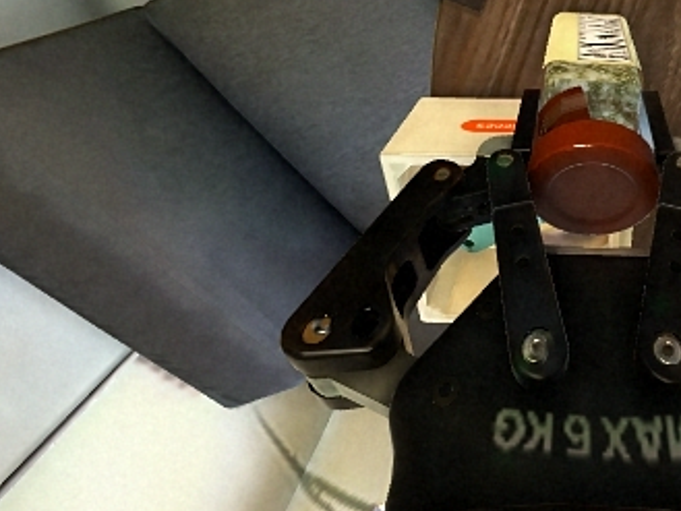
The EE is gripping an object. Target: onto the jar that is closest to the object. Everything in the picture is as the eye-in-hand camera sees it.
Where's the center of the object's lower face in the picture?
(591, 168)
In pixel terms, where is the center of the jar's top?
(590, 149)
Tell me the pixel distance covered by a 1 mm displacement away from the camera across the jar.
2.2
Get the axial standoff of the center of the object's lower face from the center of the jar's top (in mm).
8.3 mm
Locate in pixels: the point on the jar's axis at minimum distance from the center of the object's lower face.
(590, 163)
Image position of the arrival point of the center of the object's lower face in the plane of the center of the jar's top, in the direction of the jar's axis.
(590, 153)
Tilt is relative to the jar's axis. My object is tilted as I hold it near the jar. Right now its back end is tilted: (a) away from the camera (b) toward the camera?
a
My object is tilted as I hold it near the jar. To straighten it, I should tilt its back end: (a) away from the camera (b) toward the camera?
b
